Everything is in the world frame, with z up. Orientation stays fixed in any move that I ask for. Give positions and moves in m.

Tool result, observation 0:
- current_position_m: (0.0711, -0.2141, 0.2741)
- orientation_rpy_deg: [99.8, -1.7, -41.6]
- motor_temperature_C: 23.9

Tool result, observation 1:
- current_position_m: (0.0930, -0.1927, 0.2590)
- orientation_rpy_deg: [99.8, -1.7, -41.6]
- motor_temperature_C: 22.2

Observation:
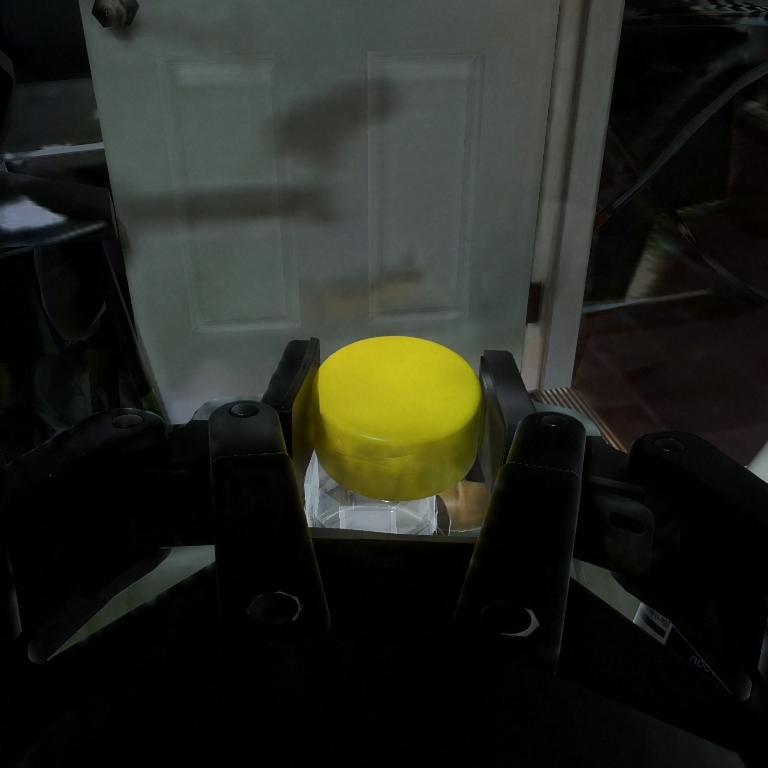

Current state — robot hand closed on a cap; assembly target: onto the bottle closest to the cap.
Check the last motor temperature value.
22.2 C
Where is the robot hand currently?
(0.0930, -0.1927, 0.2590)
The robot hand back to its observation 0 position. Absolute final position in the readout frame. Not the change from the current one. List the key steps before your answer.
Now at (0.0930, -0.1927, 0.2590)
Move by (-0.0219, -0.0214, 0.0151)
x: 0.0930 - 0.0219 = 0.0711
y: -0.1927 - 0.0214 = -0.2141
z: 0.2590 + 0.0151 = 0.2741
=> (0.0711, -0.2141, 0.2741)
